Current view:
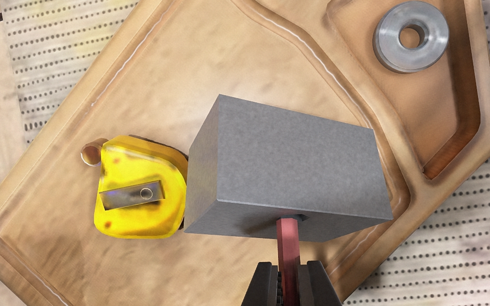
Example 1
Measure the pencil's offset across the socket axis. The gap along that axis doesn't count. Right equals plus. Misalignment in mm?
-2.5 mm
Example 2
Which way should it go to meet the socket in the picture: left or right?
Right
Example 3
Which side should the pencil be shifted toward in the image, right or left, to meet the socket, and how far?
Right, 2.5 mm
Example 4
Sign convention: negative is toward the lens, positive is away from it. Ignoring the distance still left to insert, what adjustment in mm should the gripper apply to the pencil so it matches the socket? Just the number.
2.3
